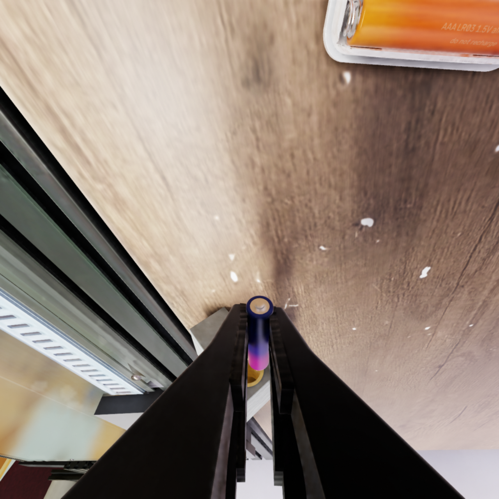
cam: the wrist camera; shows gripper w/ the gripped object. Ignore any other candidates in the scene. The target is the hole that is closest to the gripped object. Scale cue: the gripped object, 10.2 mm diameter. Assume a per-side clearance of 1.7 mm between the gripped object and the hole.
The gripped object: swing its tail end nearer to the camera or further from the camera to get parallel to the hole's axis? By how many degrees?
1° nearer
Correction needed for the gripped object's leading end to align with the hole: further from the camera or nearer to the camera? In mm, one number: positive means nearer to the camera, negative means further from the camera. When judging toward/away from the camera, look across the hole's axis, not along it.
-1
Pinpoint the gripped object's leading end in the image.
[258, 360]
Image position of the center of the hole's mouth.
[247, 369]
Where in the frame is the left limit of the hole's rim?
[234, 369]
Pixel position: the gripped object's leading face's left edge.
[248, 360]
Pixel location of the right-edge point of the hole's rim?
[260, 369]
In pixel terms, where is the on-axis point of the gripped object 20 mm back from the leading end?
[259, 339]
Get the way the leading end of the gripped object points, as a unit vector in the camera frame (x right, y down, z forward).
[0.02, 0.77, 0.64]
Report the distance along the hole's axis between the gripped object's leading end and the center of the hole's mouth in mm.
12 mm
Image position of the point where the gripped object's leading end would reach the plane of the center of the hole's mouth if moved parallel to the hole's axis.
[258, 370]
